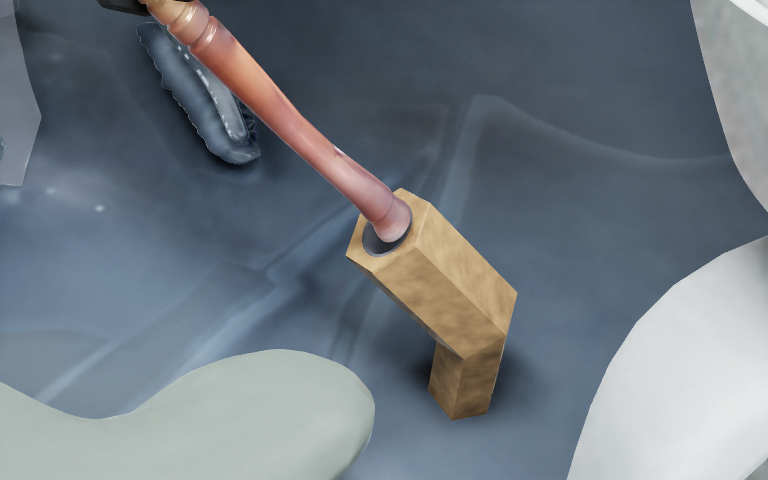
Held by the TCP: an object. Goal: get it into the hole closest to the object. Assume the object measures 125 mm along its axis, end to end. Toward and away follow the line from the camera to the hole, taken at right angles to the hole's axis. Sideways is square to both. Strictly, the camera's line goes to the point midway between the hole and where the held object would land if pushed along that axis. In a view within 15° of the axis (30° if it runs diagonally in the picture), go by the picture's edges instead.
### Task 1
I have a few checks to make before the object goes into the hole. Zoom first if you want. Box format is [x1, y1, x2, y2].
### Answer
[310, 110, 490, 290]
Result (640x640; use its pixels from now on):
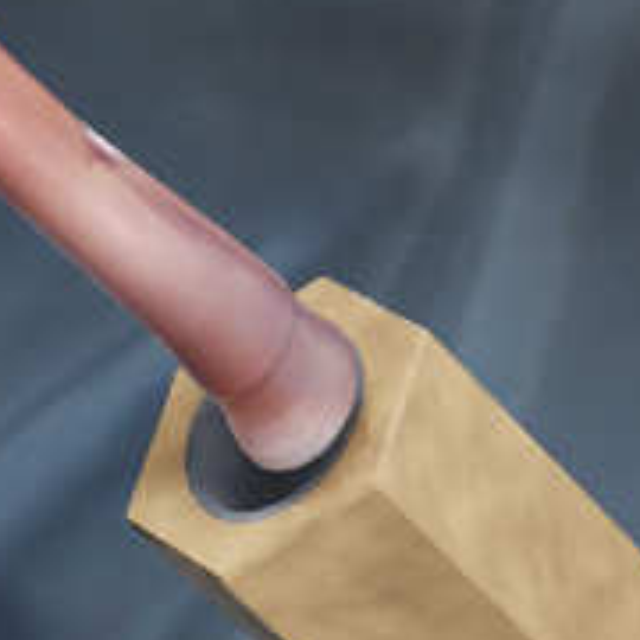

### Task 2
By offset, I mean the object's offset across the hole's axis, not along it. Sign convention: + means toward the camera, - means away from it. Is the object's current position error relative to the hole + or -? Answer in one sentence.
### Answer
The error is +.
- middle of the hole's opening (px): (271, 423)
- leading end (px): (309, 409)

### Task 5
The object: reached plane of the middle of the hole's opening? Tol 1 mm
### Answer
no
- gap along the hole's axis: 0.3 cm
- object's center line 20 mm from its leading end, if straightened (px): (128, 231)
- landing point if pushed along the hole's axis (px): (331, 431)
